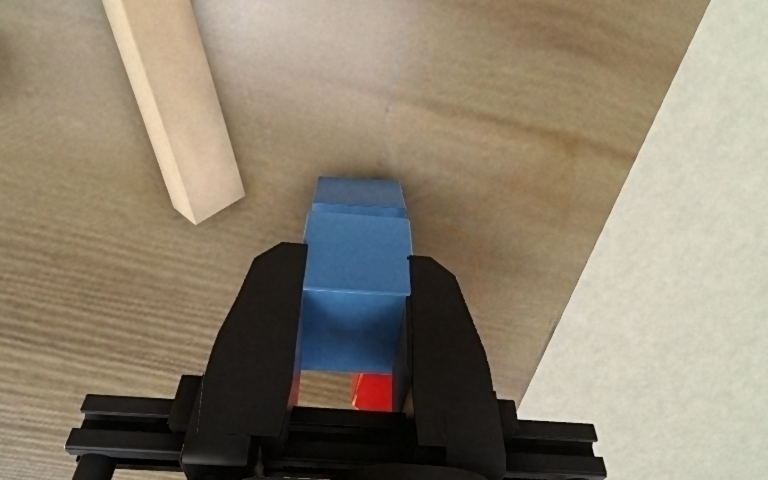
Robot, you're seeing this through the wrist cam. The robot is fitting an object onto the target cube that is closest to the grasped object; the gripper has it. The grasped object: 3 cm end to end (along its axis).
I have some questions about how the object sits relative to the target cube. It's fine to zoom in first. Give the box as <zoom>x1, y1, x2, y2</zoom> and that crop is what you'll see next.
<zoom>280, 100, 540, 360</zoom>
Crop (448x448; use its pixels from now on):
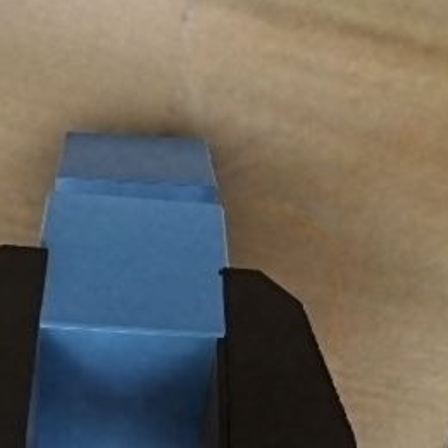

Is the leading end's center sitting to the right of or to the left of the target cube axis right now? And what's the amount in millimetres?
left, 0.4 mm

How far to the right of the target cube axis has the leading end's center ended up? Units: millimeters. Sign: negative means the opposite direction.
-0.4

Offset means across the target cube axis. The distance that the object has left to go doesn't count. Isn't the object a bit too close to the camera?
Yes

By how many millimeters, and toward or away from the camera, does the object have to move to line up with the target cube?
6.8 mm away from the camera.

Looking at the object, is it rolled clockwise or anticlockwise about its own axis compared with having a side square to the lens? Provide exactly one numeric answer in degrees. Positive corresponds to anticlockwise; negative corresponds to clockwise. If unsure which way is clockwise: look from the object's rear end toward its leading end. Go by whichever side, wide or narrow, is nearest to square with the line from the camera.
-2.1

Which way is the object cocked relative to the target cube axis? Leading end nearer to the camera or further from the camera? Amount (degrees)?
nearer, 14.1 degrees
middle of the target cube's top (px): [132, 258]
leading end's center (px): [129, 267]
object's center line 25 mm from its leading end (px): [124, 380]
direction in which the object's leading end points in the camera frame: [-0.01, -0.61, 0.79]
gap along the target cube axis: 18.3 mm
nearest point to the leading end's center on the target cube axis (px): [132, 304]
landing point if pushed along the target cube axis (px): [130, 223]
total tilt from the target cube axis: 14.1 degrees
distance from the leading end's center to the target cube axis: 6.8 mm
